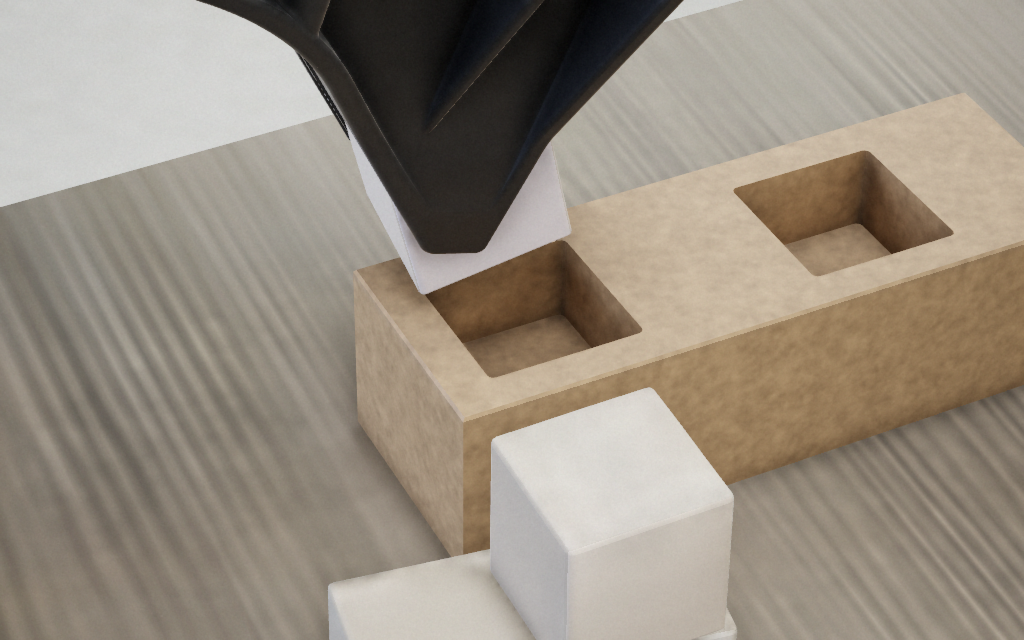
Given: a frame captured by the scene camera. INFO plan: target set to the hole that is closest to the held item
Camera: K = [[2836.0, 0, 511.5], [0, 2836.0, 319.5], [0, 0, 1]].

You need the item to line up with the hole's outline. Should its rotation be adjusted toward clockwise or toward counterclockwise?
It should be adjusted toward counterclockwise.
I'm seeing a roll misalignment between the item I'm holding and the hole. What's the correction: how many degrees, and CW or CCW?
6° CCW
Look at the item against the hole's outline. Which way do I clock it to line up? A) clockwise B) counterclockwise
B
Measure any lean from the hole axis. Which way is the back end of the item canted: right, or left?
It's canted left.
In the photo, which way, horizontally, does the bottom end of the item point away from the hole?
Right
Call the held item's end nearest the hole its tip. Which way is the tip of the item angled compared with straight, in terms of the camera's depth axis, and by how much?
Away from the camera, 11°
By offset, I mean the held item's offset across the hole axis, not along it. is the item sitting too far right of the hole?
no
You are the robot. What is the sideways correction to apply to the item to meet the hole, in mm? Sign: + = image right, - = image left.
+11.0 mm
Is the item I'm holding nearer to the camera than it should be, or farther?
It's farther than it should be.
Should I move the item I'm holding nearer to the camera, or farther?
I should move it nearer.
